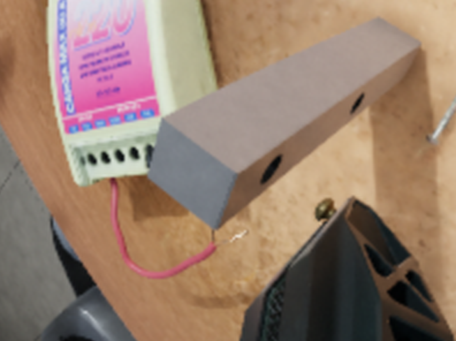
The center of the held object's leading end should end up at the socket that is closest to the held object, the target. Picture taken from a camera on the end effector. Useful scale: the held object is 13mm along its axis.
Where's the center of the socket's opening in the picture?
(271, 169)

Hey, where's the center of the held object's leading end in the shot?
(318, 205)

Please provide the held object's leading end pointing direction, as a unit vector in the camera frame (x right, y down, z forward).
[-0.80, -0.56, 0.20]

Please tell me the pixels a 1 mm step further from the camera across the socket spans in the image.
1.2

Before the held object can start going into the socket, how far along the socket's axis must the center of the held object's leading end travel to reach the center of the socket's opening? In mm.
11.7 mm

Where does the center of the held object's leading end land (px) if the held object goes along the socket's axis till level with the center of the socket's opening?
(275, 175)

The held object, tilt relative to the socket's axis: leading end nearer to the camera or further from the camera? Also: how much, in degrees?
Further, 2°

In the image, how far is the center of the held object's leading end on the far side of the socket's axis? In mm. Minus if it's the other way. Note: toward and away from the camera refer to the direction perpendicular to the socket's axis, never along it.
5.9

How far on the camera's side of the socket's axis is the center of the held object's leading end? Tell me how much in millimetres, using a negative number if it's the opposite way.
-5.9
